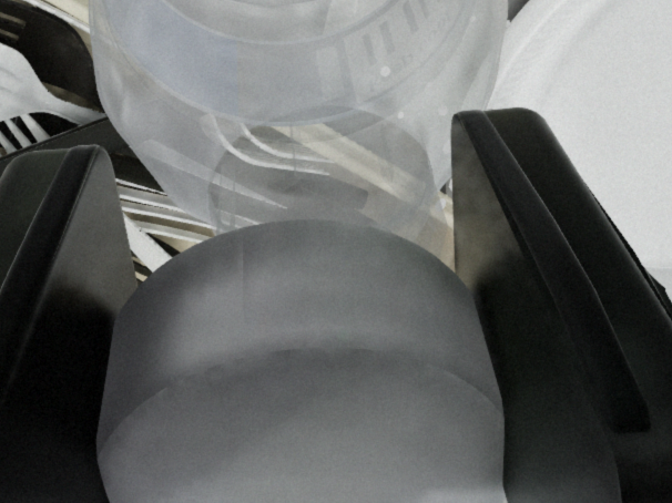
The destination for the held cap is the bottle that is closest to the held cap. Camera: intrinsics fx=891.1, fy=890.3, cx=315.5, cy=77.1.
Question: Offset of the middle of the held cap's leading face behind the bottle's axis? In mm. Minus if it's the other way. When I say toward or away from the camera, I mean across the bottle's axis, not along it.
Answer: -8
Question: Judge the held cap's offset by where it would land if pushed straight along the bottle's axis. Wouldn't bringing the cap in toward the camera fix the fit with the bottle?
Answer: No
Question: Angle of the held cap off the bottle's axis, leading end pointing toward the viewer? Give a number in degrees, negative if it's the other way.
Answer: 0.5
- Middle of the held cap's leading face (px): (297, 352)
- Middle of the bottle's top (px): (328, 257)
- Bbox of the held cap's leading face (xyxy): [108, 212, 480, 464]
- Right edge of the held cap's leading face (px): (481, 331)
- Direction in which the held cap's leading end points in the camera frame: [-0.08, -0.55, 0.83]
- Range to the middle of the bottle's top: 9.2 cm
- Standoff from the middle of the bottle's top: 18 mm
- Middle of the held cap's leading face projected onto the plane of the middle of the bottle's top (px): (284, 205)
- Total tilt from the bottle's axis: 0.7°
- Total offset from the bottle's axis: 8 mm
